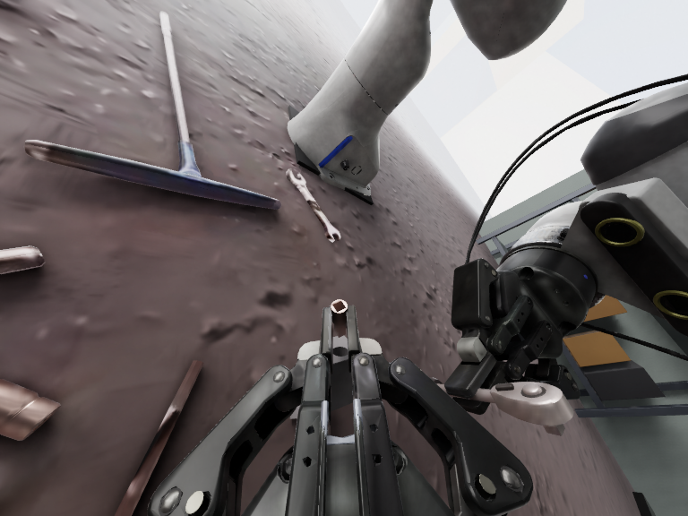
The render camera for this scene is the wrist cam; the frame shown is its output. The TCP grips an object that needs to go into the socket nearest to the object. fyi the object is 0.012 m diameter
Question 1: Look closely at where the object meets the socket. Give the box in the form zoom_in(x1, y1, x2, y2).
zoom_in(280, 270, 380, 370)
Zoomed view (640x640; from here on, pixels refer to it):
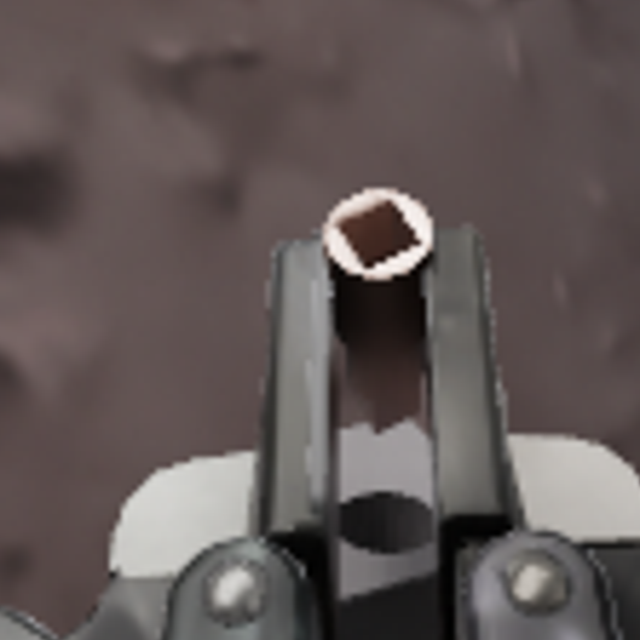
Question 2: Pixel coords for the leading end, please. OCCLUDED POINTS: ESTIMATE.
(386, 404)
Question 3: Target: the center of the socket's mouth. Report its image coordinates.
(385, 521)
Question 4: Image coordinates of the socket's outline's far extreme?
(387, 491)
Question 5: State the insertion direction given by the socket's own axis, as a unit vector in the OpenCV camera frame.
[-0.04, 0.99, 0.15]
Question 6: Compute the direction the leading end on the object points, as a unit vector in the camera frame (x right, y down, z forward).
[0.01, 0.76, 0.65]
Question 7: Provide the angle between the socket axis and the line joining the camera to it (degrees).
58 degrees
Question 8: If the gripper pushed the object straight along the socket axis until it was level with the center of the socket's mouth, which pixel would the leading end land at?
(382, 518)
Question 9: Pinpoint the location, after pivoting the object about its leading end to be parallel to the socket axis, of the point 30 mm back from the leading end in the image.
(396, 166)
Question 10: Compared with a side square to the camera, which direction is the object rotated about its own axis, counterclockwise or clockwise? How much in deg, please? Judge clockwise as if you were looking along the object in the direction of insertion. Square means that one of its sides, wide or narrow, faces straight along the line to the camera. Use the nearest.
Counterclockwise, 25 degrees
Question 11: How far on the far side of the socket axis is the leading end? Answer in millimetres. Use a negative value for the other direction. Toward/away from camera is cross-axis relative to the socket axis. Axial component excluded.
0.6
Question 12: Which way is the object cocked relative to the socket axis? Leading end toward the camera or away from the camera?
Away
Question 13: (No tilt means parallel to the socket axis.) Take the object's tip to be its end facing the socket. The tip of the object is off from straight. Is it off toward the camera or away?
away
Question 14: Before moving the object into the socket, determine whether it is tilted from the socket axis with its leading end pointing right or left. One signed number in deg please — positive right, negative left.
3
